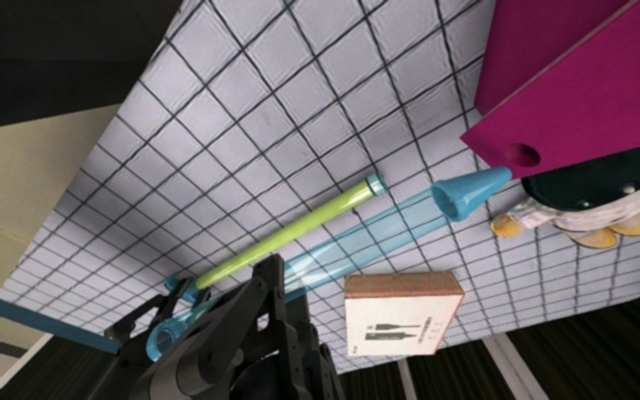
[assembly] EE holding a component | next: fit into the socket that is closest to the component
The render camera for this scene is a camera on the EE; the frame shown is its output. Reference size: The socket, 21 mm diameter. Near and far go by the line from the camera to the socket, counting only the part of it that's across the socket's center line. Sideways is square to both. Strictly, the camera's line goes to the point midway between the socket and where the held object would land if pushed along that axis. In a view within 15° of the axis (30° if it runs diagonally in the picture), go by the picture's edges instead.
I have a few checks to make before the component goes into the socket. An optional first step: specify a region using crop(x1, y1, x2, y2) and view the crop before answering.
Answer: crop(390, 100, 540, 250)
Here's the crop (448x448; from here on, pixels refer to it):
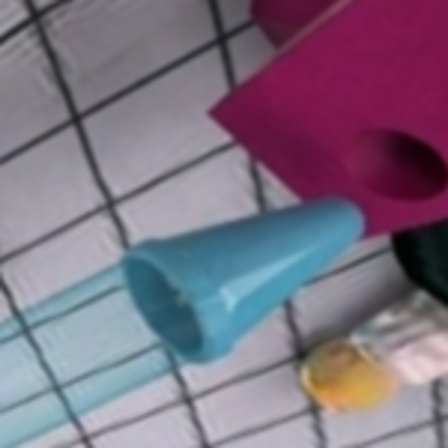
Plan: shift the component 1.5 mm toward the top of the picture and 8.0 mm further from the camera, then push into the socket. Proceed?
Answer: No. That move goes the wrong way. Tilt the component's back end 14 deg toward the bottom of the picture, pivoting on its leading end. Shift the component 1.5 mm toward the top of the picture and 8.0 mm nearer to the camera. Then slide it straight in.
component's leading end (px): (345, 215)
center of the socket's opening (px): (392, 165)
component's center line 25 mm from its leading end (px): (244, 265)
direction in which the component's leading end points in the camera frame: [0.88, -0.47, -0.11]
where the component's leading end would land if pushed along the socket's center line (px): (378, 186)
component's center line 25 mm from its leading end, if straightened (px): (264, 284)
